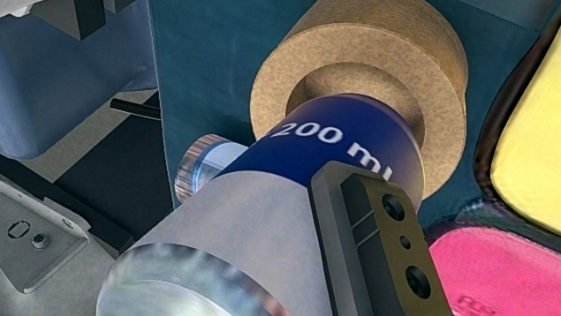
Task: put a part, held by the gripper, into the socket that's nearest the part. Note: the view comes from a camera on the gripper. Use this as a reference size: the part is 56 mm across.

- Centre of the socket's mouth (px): [352, 126]
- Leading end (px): [357, 154]
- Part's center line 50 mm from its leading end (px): [299, 232]
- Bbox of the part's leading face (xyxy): [298, 92, 421, 211]
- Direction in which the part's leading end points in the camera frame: [0.38, -0.28, 0.88]
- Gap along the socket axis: 1.44 cm
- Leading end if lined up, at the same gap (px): [346, 146]
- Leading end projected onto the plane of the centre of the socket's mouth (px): [363, 134]

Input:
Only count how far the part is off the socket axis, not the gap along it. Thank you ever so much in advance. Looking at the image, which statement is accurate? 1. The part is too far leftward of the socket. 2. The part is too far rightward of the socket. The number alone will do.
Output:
2

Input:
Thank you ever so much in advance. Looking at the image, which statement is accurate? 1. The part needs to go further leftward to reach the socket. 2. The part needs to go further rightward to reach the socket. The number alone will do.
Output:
1

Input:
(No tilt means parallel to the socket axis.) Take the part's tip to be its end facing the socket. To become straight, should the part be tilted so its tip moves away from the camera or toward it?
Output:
It should be tilted so its tip moves toward the camera.

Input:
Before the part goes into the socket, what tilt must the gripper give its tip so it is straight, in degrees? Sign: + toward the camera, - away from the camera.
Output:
+3°

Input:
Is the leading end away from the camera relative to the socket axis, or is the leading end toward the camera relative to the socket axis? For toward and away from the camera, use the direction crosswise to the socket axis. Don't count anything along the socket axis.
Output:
Away

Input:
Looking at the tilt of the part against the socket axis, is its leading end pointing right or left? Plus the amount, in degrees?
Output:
Right, 11 degrees
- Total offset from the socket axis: 0.51 cm
